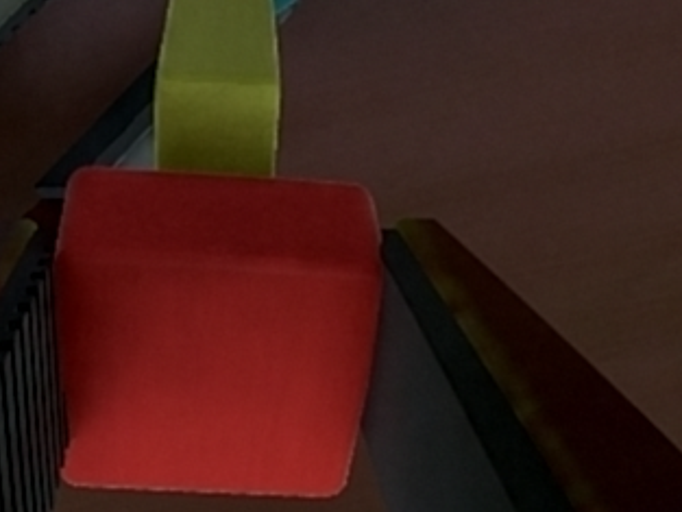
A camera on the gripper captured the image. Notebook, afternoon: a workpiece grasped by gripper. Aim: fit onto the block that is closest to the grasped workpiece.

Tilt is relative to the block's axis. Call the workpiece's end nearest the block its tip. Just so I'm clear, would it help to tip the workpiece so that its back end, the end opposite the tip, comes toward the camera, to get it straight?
Yes

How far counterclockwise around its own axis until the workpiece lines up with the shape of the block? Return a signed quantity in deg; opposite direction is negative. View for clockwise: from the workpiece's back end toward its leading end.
2

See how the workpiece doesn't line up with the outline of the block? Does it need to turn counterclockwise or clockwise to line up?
counterclockwise

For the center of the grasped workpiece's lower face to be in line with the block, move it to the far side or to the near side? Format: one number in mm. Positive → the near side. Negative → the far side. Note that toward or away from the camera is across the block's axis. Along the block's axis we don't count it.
4.3

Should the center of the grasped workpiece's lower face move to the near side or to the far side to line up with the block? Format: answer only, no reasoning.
near side

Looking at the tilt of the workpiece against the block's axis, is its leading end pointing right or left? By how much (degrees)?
left, 1°

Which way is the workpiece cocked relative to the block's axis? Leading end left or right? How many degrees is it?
left, 1°

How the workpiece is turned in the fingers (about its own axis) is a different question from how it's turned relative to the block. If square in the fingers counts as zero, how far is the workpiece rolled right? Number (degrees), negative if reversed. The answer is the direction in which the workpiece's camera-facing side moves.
4

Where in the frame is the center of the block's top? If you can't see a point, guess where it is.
[213, 198]

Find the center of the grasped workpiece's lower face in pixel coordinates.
[211, 291]

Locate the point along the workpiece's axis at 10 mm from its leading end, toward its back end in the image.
[211, 353]

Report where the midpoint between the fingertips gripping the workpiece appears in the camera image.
[216, 327]

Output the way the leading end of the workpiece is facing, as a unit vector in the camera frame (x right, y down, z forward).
[-0.03, -0.69, 0.73]

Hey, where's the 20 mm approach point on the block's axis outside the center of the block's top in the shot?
[211, 294]

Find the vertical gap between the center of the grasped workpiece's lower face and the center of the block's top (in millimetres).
12.6 mm

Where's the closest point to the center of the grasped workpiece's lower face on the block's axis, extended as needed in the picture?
[211, 255]

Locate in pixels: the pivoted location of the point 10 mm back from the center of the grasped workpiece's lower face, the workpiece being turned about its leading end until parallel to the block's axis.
[210, 346]

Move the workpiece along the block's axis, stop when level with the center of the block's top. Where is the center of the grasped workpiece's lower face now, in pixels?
[212, 232]
